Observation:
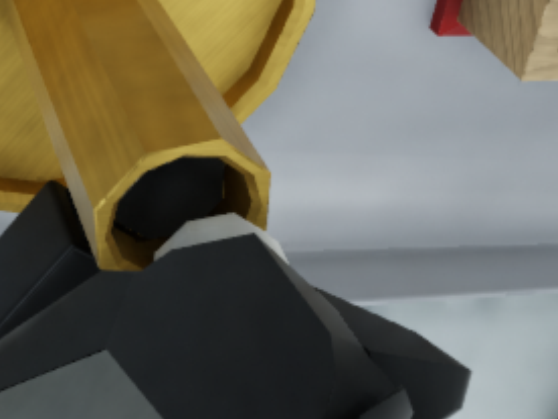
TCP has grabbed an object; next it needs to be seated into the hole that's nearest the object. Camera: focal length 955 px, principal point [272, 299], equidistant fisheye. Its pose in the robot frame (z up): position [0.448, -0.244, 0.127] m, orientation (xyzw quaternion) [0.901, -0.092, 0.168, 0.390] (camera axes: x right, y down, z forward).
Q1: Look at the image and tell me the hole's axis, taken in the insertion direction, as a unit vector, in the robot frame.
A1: [0.00, 0.00, -1.00]
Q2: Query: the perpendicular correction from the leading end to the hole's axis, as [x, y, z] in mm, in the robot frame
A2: [-1.7, 4.1, 0.0]
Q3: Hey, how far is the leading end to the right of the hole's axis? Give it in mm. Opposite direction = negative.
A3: 0.7
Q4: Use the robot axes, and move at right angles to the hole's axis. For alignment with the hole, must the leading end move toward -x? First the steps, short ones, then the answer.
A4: Move to the right ≈ -0.7 mm, along [0.97, 0.25, 0.00]
Move away from the viewer ≈ -4.4 mm, along [0.25, -0.97, 0.00]
x: -0.7 × 0.97 + -4.4 × 0.25 = -1.8 mm
Final answer: yes
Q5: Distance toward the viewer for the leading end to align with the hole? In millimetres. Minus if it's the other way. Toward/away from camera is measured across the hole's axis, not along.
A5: 4.4
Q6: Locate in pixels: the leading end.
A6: [209, 256]
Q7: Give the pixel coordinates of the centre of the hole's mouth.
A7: [185, 221]
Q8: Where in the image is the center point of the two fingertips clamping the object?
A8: [262, 292]
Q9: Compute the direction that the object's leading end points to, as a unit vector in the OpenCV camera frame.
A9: [-0.33, -0.71, 0.62]
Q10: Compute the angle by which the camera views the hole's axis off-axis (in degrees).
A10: 44 degrees
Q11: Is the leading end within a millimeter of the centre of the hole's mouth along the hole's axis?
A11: no
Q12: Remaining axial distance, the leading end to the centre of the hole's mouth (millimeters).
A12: 3.2 mm
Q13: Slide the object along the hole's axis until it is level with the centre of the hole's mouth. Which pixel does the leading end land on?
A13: [200, 240]
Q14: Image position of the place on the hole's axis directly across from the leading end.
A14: [193, 237]
